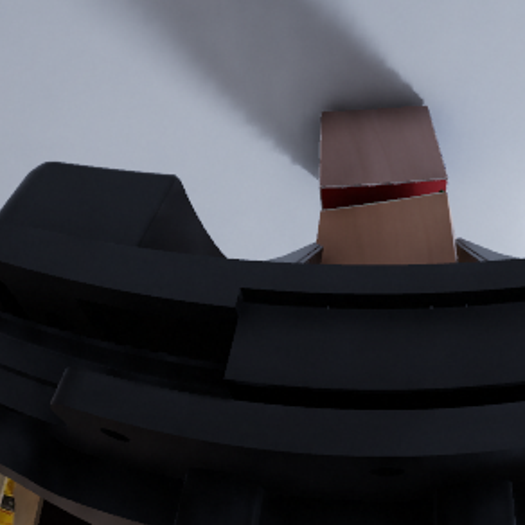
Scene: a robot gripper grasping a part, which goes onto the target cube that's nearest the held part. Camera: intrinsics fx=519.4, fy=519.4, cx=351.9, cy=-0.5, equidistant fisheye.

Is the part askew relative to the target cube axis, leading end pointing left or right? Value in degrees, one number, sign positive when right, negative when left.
5
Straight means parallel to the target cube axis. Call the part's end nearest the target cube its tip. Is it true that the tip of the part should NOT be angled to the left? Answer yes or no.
no
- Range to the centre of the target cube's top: 17.6 cm
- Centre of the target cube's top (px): [384, 226]
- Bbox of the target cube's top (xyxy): [318, 177, 449, 266]
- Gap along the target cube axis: 6.3 mm
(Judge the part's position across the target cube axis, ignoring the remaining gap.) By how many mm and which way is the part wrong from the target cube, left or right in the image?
2.7 mm right
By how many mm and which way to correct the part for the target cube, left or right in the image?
2.7 mm left
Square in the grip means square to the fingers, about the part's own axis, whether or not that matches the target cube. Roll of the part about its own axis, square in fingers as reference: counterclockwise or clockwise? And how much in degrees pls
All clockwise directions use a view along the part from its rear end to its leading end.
Counterclockwise, 12 degrees
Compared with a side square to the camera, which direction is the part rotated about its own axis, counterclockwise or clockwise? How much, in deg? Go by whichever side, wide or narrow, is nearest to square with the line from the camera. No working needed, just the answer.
Counterclockwise, 10 degrees
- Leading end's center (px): [394, 239]
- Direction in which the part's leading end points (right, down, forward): [0.05, -0.39, 0.92]
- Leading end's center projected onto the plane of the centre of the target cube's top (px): [392, 225]
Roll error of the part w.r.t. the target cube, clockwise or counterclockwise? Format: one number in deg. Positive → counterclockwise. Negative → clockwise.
12
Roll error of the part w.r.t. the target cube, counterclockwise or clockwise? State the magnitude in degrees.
Counterclockwise, 12 degrees
